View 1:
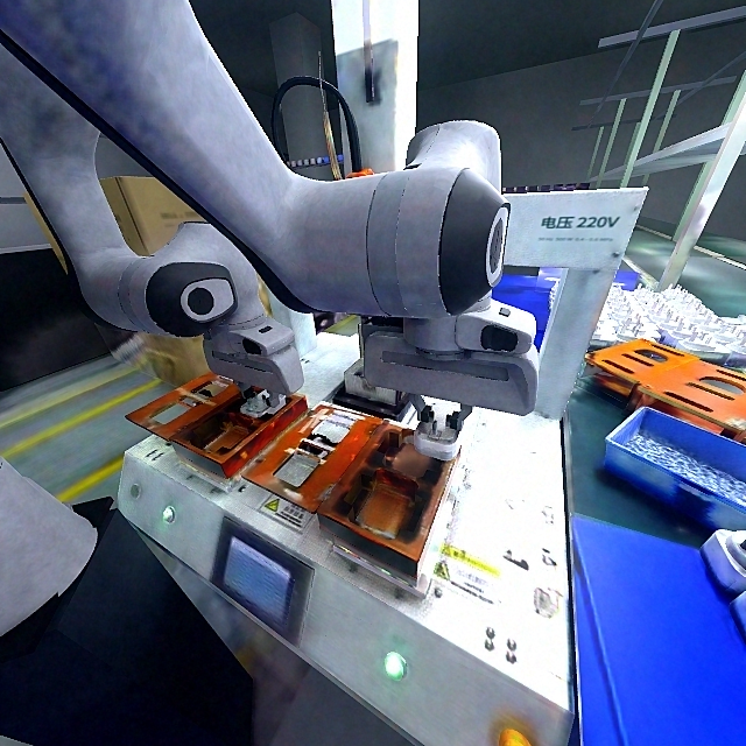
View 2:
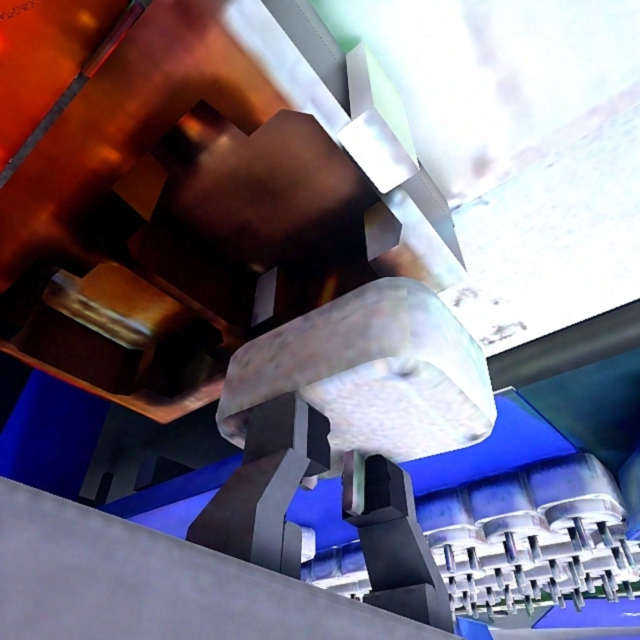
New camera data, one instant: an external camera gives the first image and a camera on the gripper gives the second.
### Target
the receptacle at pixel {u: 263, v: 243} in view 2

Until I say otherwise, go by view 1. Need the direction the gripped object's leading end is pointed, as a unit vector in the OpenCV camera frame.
[0.11, 0.84, 0.53]

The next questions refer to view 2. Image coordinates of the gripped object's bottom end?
[351, 354]

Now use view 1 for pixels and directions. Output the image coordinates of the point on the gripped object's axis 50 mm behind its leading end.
[441, 409]

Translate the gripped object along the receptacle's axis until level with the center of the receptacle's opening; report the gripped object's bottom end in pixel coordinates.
[439, 454]

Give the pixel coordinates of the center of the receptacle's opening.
[411, 450]

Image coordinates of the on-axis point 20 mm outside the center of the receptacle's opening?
[412, 440]

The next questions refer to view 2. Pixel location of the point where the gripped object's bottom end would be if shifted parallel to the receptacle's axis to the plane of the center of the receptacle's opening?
[348, 289]

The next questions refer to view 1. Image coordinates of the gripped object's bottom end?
[440, 437]

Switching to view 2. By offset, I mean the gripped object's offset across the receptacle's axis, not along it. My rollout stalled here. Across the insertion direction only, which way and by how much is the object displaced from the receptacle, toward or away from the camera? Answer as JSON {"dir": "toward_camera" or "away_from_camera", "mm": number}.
{"dir": "away_from_camera", "mm": 21.7}

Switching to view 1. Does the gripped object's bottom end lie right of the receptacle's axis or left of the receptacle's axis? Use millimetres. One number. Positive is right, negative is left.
38.7

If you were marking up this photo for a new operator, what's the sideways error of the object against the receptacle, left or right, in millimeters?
Right, 38.7 mm

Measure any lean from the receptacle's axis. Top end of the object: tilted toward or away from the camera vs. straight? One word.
toward

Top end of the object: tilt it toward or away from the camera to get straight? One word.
away
